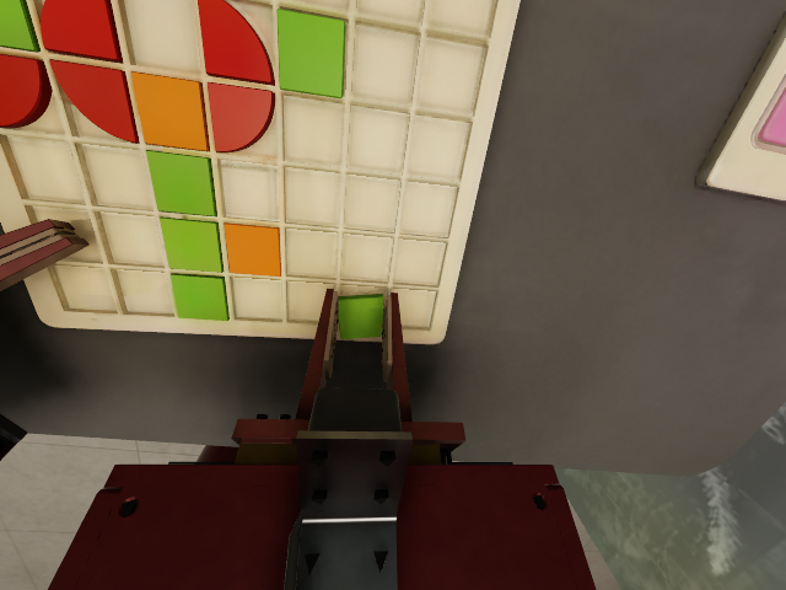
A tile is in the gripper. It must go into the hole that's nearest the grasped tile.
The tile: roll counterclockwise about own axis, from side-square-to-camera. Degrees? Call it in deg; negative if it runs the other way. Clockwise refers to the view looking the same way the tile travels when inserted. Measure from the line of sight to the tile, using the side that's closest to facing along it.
+7
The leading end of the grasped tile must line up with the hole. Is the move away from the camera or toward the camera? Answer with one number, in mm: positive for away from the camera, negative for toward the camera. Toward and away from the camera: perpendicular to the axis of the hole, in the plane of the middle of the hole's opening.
-4.9
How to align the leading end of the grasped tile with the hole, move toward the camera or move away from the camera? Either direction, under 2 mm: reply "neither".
Toward
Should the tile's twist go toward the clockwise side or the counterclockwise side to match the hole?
clockwise
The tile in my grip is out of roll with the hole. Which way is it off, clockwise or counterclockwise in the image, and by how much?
Counterclockwise, by 9°.
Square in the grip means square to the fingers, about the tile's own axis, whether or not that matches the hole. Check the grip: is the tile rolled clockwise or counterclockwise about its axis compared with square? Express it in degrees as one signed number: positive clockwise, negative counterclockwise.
-8
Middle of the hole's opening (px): [362, 307]
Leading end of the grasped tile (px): [361, 315]
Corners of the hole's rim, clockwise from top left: [339, 283], [388, 287], [382, 328], [337, 325]
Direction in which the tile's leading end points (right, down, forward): [-0.07, -0.43, 0.90]
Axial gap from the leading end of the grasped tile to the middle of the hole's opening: 0.7 mm
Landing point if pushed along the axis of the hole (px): [361, 314]
